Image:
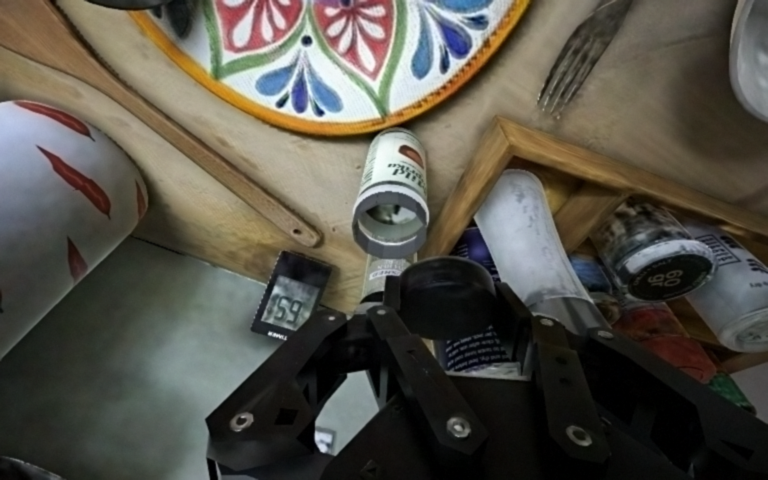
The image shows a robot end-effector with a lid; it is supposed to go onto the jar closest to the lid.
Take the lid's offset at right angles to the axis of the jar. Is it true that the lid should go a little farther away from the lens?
No
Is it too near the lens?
No
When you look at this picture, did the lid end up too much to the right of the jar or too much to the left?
right
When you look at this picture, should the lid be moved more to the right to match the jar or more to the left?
left
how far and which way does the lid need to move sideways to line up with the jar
30.2 mm left
